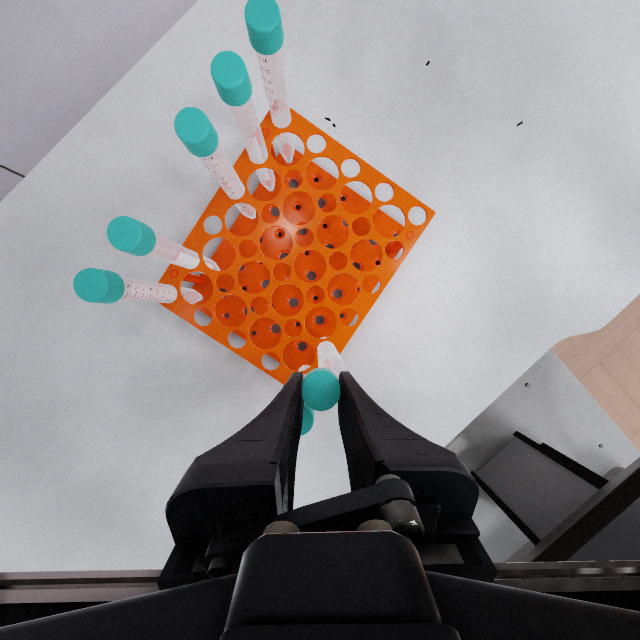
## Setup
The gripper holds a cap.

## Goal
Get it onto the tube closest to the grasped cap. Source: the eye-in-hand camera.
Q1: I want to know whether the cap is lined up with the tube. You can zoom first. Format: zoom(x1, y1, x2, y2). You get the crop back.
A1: zoom(260, 330, 360, 430)
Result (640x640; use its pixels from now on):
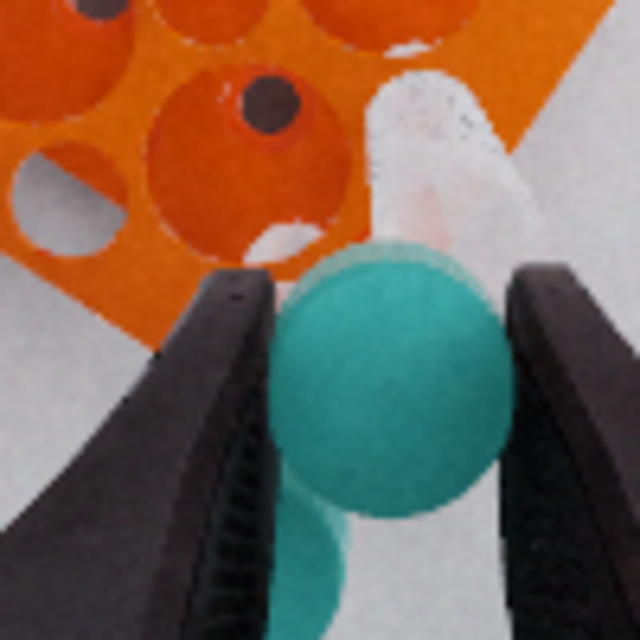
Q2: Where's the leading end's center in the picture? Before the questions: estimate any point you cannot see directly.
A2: (388, 362)
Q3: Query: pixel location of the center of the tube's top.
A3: (461, 253)
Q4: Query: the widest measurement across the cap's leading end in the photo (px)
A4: 250 px
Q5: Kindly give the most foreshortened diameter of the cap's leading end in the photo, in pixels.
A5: 241 px
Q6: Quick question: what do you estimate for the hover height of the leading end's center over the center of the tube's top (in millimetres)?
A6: 10.7 mm
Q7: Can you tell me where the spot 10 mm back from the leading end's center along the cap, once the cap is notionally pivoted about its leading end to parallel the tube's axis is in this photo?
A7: (390, 409)
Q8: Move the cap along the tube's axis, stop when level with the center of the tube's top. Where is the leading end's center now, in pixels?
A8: (385, 320)
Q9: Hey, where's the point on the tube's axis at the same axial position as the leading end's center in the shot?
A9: (471, 288)
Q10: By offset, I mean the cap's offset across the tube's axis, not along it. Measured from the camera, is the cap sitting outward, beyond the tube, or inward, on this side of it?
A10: Outward
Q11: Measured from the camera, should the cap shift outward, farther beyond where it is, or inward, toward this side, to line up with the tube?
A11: Inward
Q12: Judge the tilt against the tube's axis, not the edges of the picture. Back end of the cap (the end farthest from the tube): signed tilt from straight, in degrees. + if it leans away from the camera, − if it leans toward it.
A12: -9°
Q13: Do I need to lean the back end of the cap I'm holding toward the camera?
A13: No.
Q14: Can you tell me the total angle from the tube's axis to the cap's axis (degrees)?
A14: 9°
